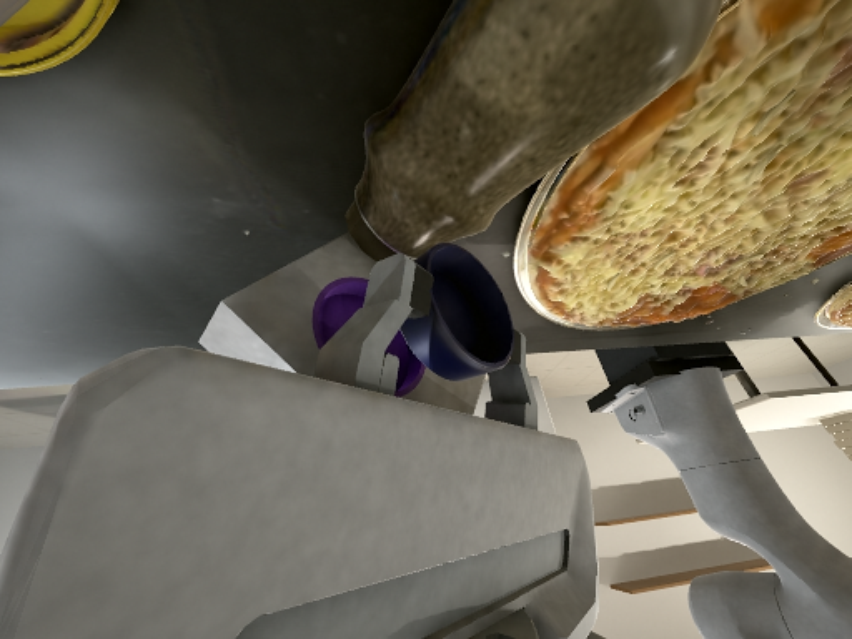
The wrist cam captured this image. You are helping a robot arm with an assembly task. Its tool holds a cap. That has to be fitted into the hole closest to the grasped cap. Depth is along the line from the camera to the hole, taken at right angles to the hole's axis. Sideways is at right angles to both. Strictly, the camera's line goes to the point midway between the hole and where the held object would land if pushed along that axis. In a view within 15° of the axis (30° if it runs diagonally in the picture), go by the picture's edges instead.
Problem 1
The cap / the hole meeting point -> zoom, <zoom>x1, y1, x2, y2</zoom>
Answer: <zoom>230, 180, 510, 460</zoom>
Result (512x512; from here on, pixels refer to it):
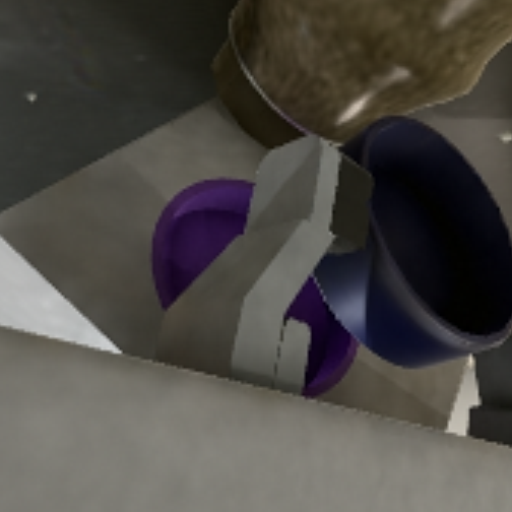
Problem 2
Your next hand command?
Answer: Tilt the cap's back end 5° toward the top of the picture, pivoting on its leading end. Move the cap 12.9 mm toward the top of the picture and 4.7 mm to the near side. Then push it straight in.
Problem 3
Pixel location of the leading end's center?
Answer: (386, 258)
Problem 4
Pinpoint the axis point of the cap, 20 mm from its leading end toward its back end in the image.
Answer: (450, 224)
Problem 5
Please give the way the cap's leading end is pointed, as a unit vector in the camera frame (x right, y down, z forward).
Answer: [-0.69, 0.38, 0.61]
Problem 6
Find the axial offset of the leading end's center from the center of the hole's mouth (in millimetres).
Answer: 32.8 mm
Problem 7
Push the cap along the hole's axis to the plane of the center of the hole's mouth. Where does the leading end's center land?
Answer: (305, 312)
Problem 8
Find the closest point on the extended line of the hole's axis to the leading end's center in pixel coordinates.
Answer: (345, 222)
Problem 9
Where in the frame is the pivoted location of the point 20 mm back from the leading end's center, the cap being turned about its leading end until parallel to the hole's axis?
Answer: (446, 217)
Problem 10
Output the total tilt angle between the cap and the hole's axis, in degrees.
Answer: 5°
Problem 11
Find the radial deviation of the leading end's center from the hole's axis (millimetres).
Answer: 13.7 mm
